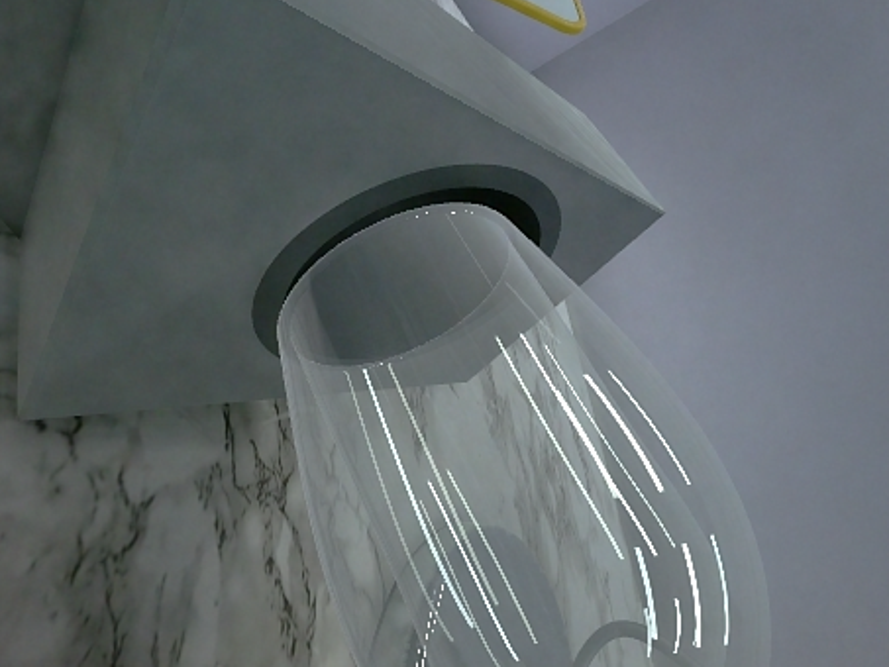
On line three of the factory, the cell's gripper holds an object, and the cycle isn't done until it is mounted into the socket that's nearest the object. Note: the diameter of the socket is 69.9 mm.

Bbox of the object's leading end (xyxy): [276, 200, 516, 370]
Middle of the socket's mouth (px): (423, 287)
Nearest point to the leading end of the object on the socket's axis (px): (434, 310)
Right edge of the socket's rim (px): (540, 235)
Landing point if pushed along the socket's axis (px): (397, 271)
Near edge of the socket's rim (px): (389, 204)
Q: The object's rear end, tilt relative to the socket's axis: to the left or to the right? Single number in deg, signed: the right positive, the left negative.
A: +4
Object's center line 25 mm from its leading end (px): (457, 386)
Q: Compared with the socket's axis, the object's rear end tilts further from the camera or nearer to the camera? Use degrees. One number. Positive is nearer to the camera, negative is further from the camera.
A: 0
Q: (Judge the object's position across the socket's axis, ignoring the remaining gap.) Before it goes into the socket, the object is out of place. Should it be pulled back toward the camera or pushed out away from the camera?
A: Pushed out
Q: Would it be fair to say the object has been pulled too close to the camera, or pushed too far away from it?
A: pulled
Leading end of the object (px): (408, 296)
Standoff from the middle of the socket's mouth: 8 mm
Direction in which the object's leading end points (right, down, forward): [-0.49, -0.75, 0.44]
